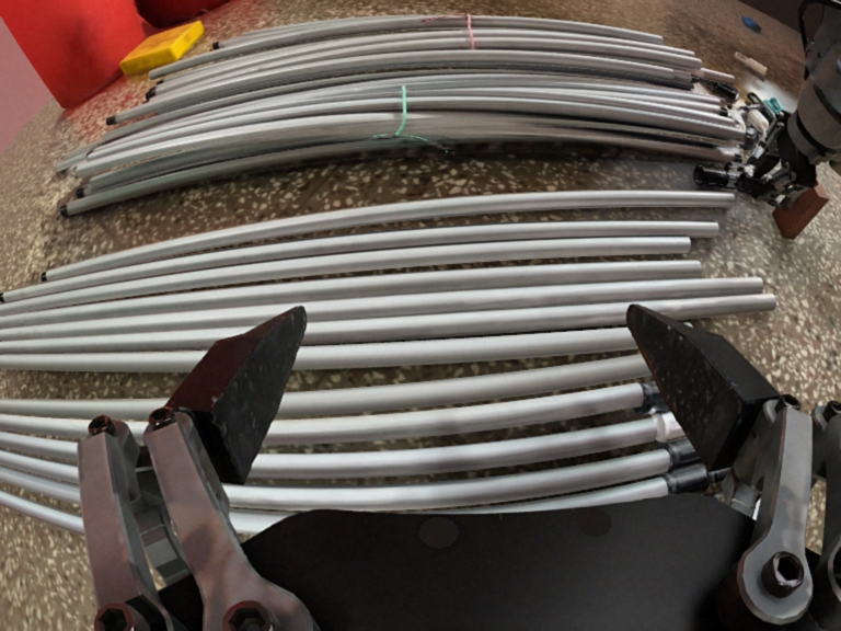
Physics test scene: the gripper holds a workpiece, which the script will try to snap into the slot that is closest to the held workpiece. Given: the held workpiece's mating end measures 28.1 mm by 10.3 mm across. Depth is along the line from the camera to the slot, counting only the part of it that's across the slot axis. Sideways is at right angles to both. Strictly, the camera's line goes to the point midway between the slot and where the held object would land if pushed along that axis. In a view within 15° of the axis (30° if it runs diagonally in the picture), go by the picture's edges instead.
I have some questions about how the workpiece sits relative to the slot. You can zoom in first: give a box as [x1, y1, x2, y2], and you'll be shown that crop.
[720, 140, 830, 250]
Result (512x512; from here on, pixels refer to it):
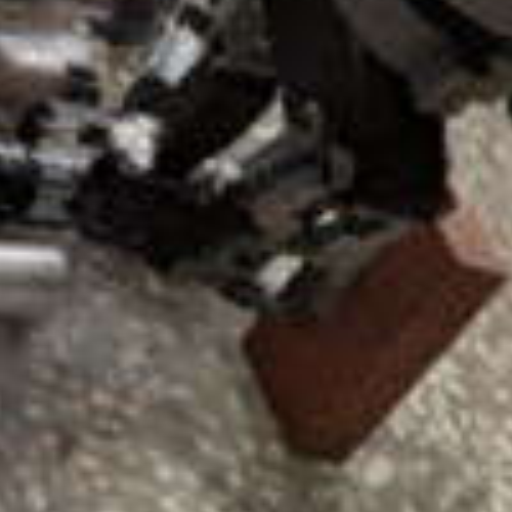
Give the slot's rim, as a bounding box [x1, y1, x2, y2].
[308, 213, 382, 318]
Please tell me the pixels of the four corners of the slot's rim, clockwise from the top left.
(362, 213), (382, 249), (326, 318), (308, 282)
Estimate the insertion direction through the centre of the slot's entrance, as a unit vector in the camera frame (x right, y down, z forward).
[1.00, 0.02, -0.06]
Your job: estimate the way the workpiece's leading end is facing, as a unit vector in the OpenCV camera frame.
[0.96, 0.23, -0.19]
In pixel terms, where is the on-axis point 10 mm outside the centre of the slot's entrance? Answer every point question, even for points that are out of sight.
(324, 260)
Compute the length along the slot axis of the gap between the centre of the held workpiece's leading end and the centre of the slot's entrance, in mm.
15
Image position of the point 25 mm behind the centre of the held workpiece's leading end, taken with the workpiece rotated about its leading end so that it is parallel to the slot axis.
(259, 270)
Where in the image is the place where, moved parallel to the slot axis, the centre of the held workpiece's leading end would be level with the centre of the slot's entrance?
(347, 291)
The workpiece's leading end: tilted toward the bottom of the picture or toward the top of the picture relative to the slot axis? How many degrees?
8° down
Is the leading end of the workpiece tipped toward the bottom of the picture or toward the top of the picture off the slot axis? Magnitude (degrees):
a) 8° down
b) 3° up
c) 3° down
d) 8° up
a
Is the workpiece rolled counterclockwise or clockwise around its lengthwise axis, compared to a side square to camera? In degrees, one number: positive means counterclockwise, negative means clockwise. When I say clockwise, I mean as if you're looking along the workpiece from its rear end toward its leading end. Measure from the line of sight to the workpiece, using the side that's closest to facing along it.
-17
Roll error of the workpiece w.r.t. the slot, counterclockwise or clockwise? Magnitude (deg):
18° counterclockwise
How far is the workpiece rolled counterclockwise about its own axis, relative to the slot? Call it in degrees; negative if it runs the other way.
+18
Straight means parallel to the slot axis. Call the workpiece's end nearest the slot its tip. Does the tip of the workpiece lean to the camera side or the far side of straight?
It leans to the camera side, by 11°.
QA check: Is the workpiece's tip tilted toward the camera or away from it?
The tip is tilted 11° toward the camera.
